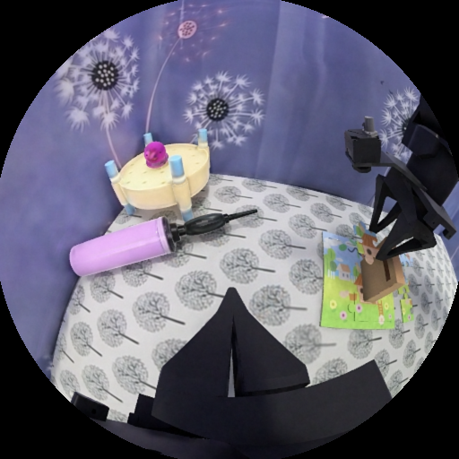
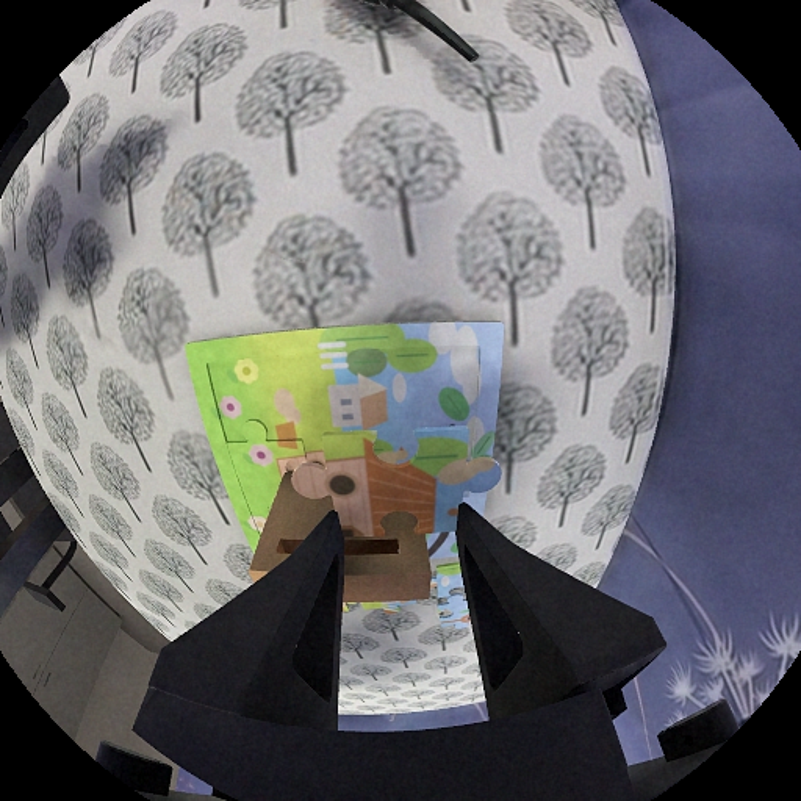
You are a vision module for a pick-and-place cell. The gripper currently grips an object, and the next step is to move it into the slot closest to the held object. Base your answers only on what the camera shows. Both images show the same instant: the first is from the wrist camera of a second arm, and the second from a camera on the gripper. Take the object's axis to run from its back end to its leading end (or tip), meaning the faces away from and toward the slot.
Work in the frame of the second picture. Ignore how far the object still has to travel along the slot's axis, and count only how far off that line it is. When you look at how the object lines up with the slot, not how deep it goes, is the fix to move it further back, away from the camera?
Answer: Yes

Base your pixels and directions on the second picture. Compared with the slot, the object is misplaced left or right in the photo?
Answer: Right

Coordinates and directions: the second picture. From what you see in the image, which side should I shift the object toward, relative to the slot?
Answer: The left

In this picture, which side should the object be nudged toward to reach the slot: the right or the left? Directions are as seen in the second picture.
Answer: It should be nudged toward the left.
